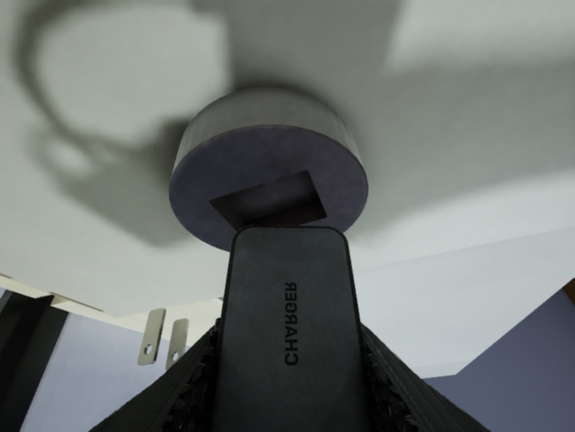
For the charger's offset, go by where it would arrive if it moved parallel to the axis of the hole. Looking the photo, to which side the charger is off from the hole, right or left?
Right

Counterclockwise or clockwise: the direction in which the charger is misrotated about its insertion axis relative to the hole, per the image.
clockwise

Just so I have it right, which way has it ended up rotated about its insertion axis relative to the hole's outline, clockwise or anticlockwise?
Clockwise

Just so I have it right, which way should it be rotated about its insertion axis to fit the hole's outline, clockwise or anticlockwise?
Anticlockwise

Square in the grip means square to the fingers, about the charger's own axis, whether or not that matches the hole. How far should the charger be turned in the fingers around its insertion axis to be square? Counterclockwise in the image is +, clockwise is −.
1.7°

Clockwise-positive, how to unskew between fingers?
-1.7°

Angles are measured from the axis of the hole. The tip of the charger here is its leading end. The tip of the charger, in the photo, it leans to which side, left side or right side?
right

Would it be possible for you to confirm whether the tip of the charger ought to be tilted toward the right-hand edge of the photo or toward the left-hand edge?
It ought to be tilted toward the left-hand edge.
